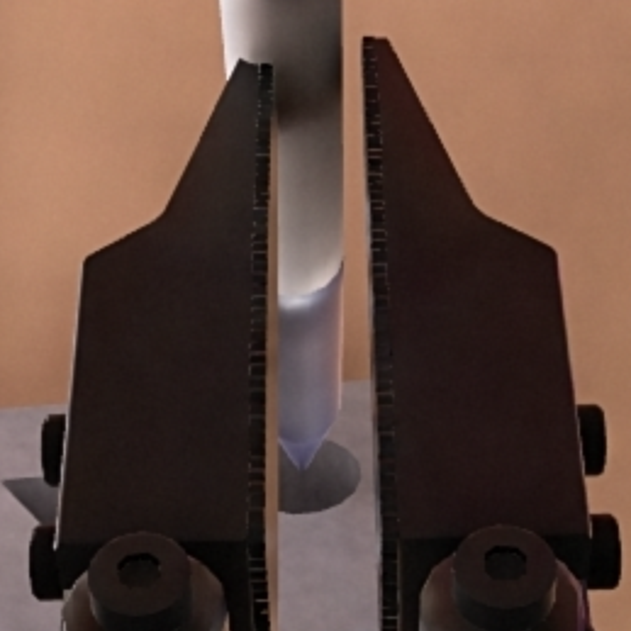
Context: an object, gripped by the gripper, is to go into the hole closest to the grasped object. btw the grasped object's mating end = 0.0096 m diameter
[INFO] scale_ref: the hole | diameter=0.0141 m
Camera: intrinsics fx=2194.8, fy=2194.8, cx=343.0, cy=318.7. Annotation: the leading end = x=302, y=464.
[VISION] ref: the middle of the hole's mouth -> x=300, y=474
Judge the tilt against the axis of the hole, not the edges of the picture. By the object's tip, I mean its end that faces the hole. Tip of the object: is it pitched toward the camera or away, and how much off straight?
Away, 26°
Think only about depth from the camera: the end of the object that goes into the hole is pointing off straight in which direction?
Away from the camera
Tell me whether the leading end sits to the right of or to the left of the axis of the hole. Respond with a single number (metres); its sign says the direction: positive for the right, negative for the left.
0.000
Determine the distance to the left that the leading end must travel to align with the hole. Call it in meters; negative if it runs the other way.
0.000
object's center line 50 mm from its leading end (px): x=291, y=238
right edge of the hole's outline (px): x=361, y=472
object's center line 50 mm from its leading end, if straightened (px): x=289, y=84
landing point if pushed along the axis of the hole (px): x=302, y=474
